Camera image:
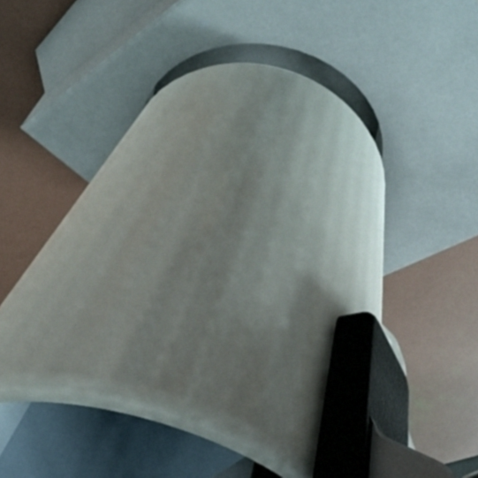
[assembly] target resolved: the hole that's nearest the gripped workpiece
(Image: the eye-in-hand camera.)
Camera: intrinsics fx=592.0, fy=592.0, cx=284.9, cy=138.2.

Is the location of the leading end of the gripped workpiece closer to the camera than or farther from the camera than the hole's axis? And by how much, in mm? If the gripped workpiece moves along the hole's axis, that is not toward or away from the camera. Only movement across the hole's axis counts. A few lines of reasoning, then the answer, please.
Leading end at [257, 171], hole at [259, 151]
Gap along the axis ≈ 11.1 mm
Pushed straight in, it lands at [261, 149]
Its miss has a component of 2.5 px closer to the camera
Scale that way ≈ 2.37 px/mm
Offset = 2.5 / 2.37 = 1.1 mm
Answer: 1.1 mm closer
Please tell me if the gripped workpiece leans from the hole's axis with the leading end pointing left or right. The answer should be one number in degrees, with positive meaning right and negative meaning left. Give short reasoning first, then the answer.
Leading end at [257, 171]
50 mm back along its center line: [215, 295]
If it were straight, that would be at [235, 302]
The difference has a component of 21.2 px left
At about 4.08 px/mm, that's 21.2 / 4.08 = 5.2 mm
Its back end leans asin(5.2 / 50) = 6° that way, so its leading end points right
Answer: 6
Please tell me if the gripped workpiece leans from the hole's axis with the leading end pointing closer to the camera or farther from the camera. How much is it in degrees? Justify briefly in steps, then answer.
Leading end at [257, 171]
50 mm back along its center line: [215, 295]
If it were straight, that would be at [235, 302]
The difference has a component of 3.6 px closer to the camera
At about 2.54 px/mm, that's 3.6 / 2.54 = 1.4 mm
Its back end leans asin(1.4 / 50) = 2° that way, so its leading end points farther from the camera
Answer: 2° farther
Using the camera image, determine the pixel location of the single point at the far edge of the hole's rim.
[246, 234]
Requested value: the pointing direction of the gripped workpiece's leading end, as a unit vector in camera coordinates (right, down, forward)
[0.17, -0.56, 0.81]
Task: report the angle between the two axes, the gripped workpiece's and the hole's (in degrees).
6
